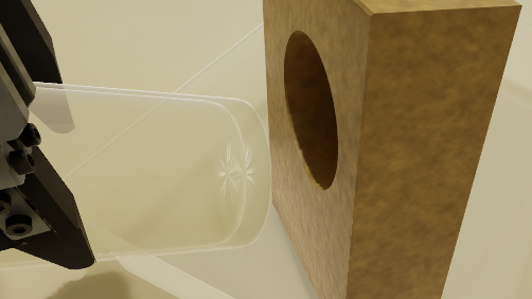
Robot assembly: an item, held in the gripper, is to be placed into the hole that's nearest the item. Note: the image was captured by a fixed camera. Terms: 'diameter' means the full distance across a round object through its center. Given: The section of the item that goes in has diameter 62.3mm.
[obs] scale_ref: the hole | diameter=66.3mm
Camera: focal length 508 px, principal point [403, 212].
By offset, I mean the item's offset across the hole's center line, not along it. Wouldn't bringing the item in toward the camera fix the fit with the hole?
Yes

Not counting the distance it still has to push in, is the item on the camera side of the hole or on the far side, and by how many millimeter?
On the far side, 11.4 mm.

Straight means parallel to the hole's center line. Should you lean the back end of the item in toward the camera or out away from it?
away

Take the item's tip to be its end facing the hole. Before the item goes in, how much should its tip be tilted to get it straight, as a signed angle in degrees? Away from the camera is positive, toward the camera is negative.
-10.2°

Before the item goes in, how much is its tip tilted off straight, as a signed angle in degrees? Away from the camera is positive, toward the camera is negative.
+10.2°

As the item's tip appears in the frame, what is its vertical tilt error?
Tip tilted down

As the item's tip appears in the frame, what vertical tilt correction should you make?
Tip tilted up

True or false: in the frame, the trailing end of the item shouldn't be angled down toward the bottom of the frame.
False

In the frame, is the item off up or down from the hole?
down
